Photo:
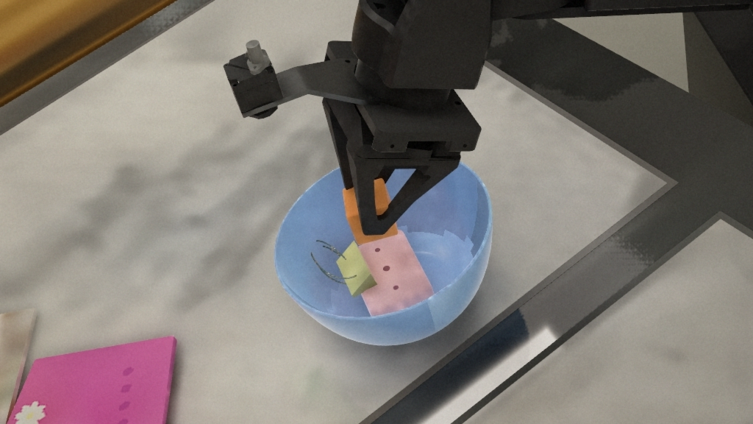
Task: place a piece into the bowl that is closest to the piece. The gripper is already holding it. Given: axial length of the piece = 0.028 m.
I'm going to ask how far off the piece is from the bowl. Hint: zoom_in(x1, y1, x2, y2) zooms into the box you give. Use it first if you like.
zoom_in(200, 34, 590, 424)
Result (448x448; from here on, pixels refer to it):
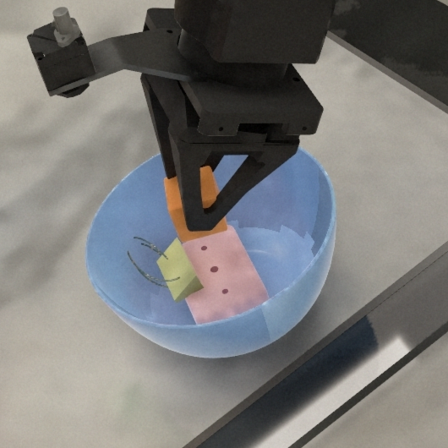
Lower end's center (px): (201, 220)
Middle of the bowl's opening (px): (207, 222)
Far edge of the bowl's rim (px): (175, 146)
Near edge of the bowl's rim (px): (244, 311)
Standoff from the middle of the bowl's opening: 2.1 mm
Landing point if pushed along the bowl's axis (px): (202, 223)

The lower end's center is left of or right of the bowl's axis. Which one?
Left

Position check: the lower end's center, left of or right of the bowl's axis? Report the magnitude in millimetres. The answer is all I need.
Left, 2.3 mm

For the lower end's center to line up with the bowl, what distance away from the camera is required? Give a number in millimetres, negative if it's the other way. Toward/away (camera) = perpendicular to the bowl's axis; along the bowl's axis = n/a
-1.2

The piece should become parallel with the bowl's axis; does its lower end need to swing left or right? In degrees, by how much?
Right, 1°

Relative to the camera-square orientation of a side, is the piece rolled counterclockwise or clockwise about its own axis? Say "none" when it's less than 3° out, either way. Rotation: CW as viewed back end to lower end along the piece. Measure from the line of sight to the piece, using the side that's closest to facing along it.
Clockwise
